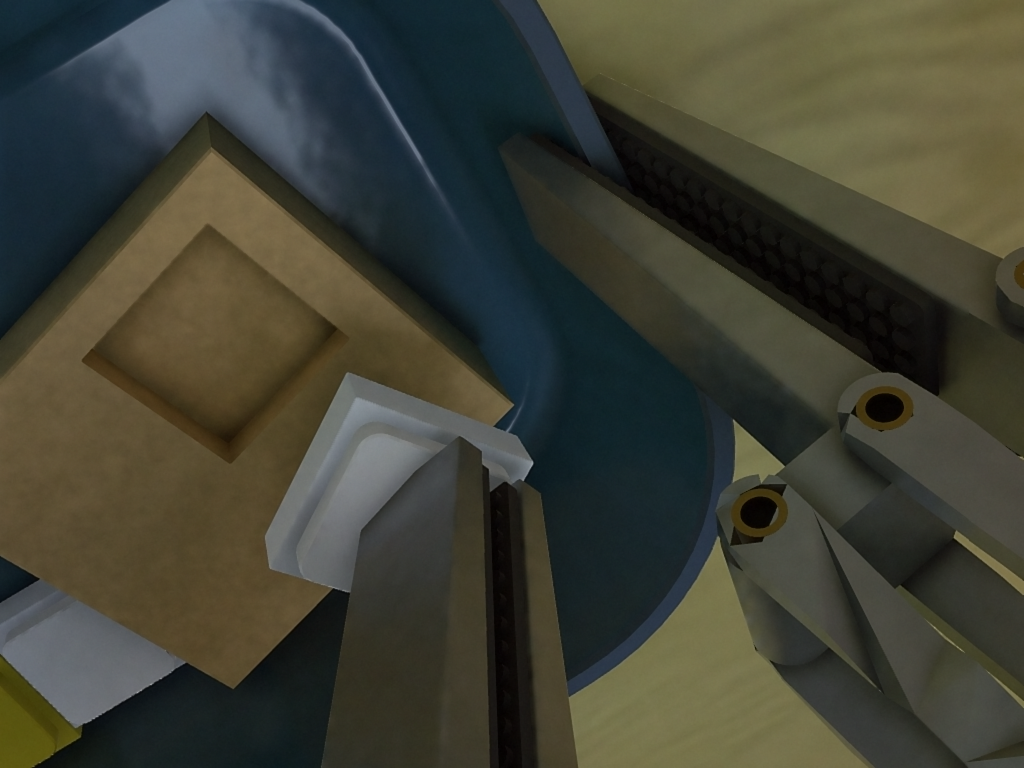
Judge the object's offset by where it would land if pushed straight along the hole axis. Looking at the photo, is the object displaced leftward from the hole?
No
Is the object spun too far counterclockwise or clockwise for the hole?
Counterclockwise
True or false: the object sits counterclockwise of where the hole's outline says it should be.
True.
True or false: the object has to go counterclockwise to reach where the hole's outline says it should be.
False.
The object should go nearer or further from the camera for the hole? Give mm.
Nearer, 16.4 mm.
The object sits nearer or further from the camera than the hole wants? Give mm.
Further, 16.4 mm.
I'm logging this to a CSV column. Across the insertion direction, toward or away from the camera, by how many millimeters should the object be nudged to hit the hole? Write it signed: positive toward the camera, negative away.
16.4
